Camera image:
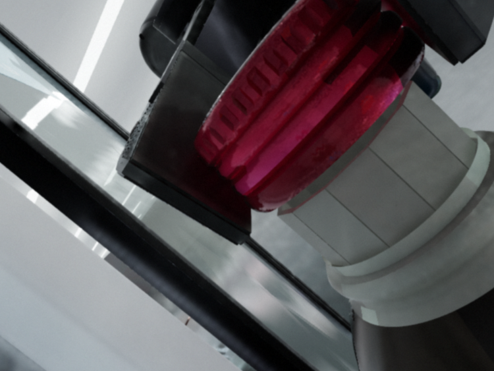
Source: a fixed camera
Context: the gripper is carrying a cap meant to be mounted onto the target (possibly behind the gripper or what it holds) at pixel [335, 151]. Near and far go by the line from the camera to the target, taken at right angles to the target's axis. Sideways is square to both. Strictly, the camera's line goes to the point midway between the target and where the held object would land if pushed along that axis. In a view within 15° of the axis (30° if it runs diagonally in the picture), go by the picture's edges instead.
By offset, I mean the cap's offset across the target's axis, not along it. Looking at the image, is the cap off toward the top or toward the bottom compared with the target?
It's off toward the top of the image.
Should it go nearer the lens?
No
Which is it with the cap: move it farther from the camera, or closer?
Move it farther from the camera, 3.8 mm.
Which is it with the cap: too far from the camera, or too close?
Too close to the camera, 3.8 mm.
